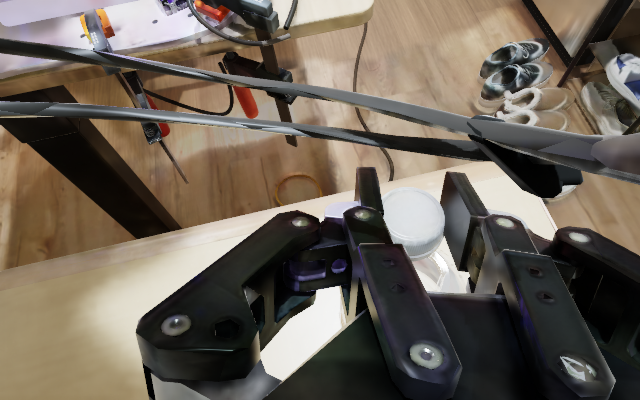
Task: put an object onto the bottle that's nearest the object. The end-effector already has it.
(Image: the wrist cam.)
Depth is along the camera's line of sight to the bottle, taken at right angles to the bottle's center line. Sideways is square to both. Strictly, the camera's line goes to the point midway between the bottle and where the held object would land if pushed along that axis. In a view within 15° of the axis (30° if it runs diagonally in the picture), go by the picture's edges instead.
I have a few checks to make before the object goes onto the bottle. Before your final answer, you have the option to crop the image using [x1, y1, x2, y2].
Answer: [300, 150, 480, 330]
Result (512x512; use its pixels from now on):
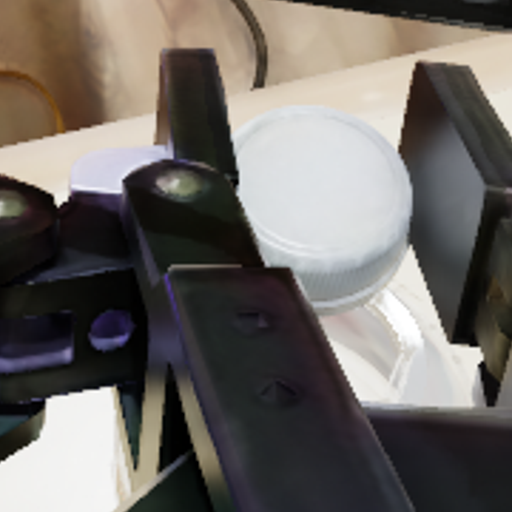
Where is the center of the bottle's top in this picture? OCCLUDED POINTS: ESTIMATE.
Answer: (328, 340)
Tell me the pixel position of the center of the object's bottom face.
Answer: (298, 223)
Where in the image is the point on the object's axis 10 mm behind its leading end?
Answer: (311, 185)
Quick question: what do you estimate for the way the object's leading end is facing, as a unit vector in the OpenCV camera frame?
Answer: [-0.01, 0.56, 0.83]
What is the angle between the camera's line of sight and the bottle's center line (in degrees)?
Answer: 20°
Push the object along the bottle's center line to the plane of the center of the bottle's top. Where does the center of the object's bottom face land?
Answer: (288, 259)
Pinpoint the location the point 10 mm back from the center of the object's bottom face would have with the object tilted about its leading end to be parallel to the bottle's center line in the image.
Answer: (307, 193)
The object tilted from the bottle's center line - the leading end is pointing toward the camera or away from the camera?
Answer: toward
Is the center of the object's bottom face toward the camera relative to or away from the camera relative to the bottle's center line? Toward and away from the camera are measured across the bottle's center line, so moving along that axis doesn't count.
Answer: away
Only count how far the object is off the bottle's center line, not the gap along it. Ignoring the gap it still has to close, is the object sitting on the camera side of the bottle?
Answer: No
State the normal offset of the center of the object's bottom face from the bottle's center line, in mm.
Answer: 13.4 mm
